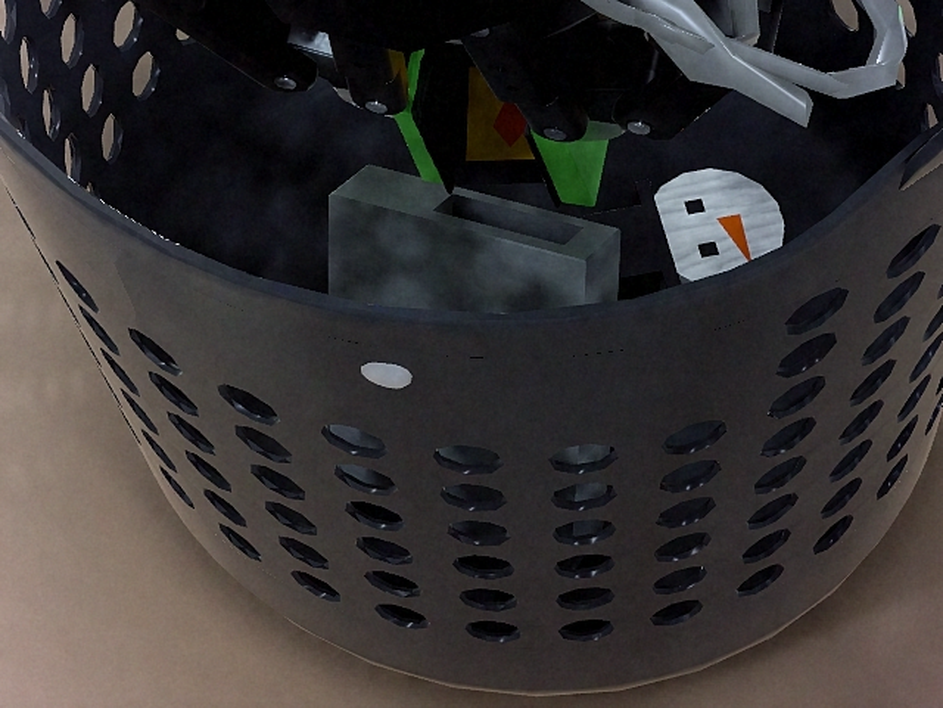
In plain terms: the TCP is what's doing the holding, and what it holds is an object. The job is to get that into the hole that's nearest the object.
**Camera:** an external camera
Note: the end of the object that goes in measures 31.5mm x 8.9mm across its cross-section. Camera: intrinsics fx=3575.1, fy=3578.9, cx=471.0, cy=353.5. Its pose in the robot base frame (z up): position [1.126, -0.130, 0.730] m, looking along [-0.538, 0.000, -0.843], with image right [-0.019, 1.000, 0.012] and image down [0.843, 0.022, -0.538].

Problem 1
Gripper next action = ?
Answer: Twist the object 35.1° clockwise, as seen from its rear end. Shift the object 0.6 mm right. Then guide it straight in.
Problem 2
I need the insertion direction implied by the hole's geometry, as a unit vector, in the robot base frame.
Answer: [0.47, 0.00, -0.88]
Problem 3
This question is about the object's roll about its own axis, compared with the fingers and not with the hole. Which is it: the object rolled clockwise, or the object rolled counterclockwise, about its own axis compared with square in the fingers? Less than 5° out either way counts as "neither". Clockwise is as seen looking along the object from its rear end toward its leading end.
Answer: counterclockwise
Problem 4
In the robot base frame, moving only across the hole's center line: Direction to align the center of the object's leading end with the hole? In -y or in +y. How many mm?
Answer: +y, 0.6 mm
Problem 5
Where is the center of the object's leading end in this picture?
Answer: [506, 176]
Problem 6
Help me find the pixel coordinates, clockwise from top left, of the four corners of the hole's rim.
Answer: [432, 210], [452, 193], [583, 227], [564, 245]
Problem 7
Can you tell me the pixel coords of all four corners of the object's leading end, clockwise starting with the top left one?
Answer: [444, 170], [563, 167], [568, 183], [448, 186]
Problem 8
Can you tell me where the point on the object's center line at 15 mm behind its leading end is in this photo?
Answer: [508, 113]
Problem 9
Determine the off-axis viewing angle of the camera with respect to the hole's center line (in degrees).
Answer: 62.7°
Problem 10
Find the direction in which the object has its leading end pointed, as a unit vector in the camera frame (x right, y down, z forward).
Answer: [-0.03, 0.87, 0.48]
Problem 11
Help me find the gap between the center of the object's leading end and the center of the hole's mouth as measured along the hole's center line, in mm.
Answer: 10.3 mm
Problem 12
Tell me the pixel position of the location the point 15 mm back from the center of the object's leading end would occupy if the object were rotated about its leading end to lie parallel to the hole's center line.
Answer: [508, 114]
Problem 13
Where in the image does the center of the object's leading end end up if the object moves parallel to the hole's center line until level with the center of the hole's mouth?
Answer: [505, 219]
